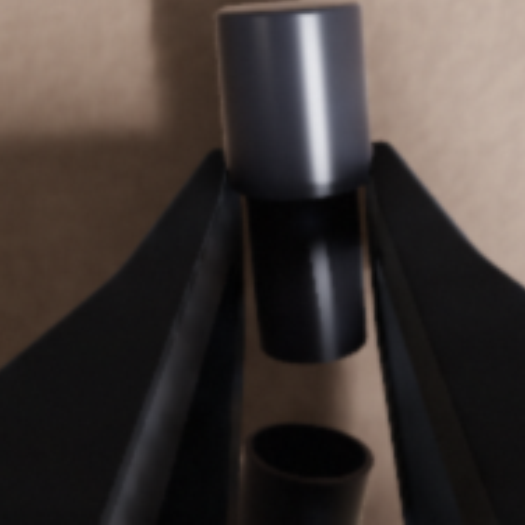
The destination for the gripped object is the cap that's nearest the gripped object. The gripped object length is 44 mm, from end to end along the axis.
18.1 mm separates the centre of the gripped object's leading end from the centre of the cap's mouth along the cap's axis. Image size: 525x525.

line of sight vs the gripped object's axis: 64 degrees
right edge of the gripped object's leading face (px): (367, 338)
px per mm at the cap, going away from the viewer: 3.4
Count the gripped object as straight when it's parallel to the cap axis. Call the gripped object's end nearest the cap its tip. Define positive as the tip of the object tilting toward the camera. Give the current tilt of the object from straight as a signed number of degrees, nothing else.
-5
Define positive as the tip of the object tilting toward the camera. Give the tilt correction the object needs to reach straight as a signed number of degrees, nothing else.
5
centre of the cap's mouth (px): (309, 449)
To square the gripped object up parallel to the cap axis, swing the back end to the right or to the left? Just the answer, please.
right
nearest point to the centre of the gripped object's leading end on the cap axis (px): (329, 335)
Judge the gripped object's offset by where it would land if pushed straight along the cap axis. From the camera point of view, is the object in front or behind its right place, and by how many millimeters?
In front, 3 mm
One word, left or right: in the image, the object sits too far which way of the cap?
left
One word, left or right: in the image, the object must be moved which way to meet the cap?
right
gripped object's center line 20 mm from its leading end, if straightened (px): (337, 194)
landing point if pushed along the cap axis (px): (292, 456)
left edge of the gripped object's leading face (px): (259, 341)
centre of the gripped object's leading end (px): (313, 340)
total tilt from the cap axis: 13 degrees
